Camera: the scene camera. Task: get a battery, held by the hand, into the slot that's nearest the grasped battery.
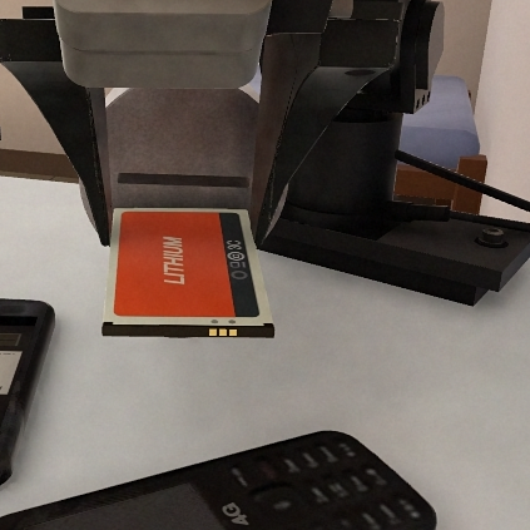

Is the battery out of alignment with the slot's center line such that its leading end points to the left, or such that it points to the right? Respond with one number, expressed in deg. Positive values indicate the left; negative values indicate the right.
1

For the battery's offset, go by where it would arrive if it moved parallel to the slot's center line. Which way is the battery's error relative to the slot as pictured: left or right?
Left

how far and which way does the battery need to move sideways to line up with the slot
2 mm right

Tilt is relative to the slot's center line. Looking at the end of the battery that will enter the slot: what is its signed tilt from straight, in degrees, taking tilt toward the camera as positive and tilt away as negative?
7°

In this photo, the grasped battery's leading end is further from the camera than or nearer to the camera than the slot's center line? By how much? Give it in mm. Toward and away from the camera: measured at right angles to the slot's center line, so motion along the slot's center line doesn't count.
10 mm further

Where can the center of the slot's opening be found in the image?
(183, 180)

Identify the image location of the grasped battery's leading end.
(180, 212)

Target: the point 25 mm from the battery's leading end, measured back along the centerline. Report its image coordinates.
(182, 241)

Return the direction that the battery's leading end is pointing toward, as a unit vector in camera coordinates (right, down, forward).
[0.00, -0.48, 0.88]

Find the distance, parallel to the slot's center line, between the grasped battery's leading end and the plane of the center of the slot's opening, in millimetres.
11 mm

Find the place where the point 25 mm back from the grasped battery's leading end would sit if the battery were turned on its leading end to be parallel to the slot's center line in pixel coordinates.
(181, 233)

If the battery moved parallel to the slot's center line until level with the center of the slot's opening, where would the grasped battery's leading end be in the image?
(180, 204)

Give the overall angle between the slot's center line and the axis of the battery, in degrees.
7
